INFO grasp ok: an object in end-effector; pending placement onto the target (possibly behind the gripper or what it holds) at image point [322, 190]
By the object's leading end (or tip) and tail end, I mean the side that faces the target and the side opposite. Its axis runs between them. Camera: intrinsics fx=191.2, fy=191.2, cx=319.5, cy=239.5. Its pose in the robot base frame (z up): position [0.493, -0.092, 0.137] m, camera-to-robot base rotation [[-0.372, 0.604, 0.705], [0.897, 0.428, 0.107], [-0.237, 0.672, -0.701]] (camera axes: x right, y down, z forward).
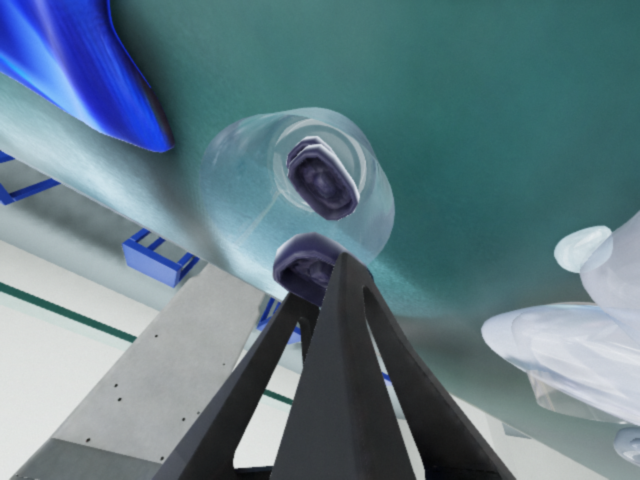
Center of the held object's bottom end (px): [326, 265]
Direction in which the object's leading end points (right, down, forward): [0.03, -0.69, 0.72]
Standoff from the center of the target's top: 47.0 mm
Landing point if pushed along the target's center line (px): [341, 211]
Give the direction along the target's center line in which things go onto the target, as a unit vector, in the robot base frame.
[0.00, 0.00, -1.00]
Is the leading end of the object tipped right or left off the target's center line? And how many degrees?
Left, 11°
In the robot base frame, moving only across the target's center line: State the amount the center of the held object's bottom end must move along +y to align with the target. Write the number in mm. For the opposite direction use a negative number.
-17.3
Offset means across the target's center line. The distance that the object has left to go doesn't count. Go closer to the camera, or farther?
Closer.
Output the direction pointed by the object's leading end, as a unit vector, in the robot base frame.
[0.08, -0.19, -0.98]
